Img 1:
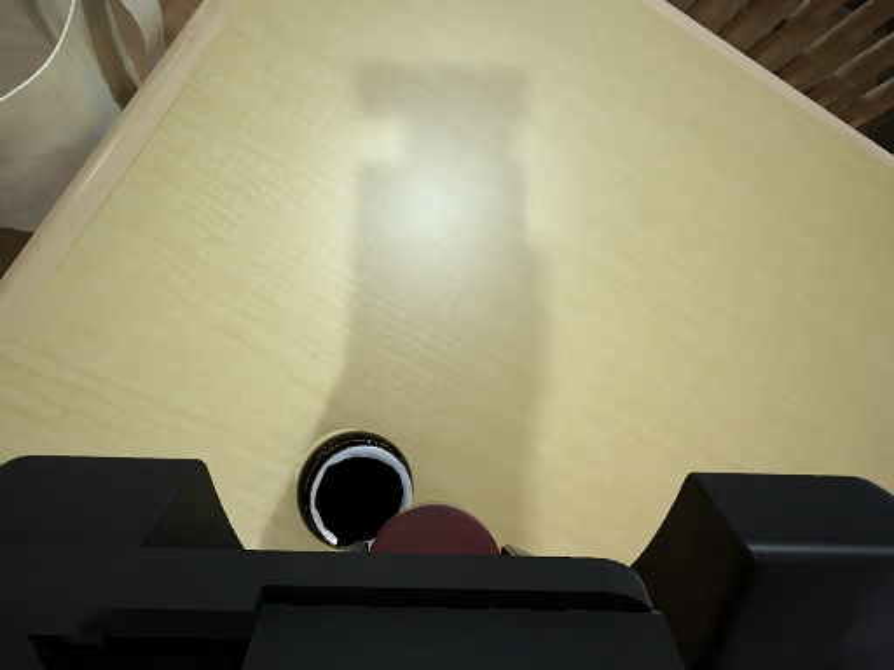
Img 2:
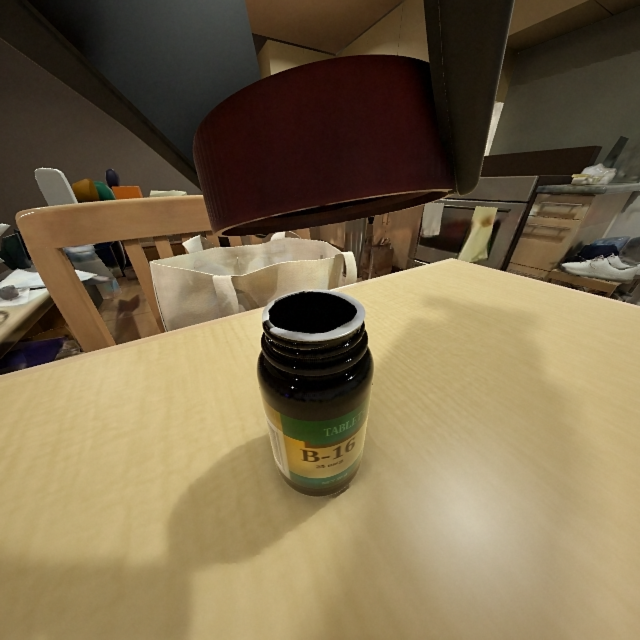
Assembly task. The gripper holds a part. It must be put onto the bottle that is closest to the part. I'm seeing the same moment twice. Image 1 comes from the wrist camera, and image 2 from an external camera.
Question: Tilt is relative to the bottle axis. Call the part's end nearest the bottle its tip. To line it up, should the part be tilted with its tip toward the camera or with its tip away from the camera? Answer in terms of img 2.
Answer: Tilt it 12° with its tip away from the camera.
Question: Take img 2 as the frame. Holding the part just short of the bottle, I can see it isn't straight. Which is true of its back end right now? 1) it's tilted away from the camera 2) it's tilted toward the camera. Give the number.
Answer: 1
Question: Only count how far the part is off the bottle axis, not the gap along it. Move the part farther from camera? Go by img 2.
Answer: Yes
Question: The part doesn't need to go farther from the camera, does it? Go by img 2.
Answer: Yes, it does.
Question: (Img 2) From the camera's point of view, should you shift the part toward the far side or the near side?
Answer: The far side
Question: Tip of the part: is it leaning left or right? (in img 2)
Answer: Right.
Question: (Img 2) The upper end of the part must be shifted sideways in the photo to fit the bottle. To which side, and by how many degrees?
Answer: Right, 8°
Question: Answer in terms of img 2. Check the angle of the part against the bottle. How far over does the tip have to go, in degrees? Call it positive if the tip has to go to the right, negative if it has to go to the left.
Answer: -8°
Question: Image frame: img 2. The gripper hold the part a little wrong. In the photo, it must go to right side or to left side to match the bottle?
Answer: Left side
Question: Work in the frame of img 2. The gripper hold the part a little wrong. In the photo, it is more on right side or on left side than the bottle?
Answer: Right side
